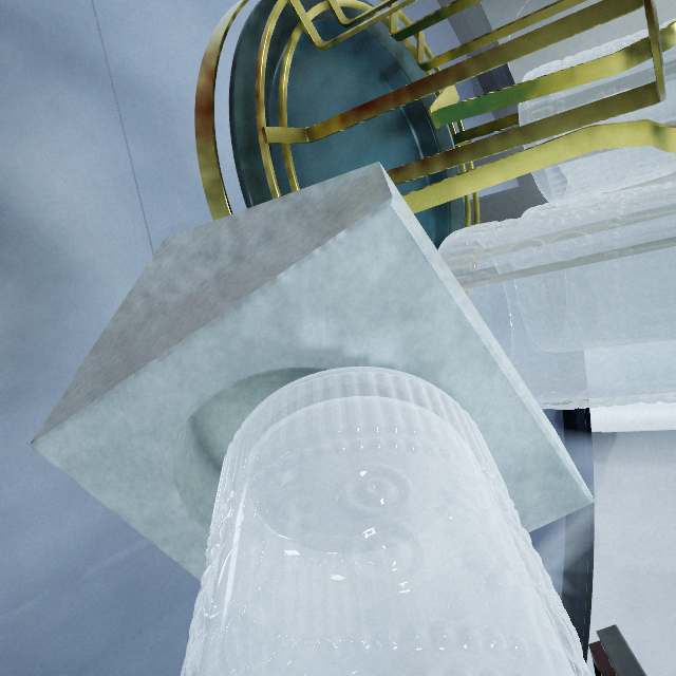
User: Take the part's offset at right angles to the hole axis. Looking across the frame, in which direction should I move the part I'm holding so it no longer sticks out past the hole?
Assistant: To the left.

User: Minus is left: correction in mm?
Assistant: -14 mm

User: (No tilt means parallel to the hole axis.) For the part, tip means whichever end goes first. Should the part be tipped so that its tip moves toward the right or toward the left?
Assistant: Its tip should move toward the right.

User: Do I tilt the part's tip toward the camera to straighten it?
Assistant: No.

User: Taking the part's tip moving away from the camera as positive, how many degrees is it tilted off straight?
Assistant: -1.9°

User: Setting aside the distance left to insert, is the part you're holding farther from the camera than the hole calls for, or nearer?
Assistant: Nearer
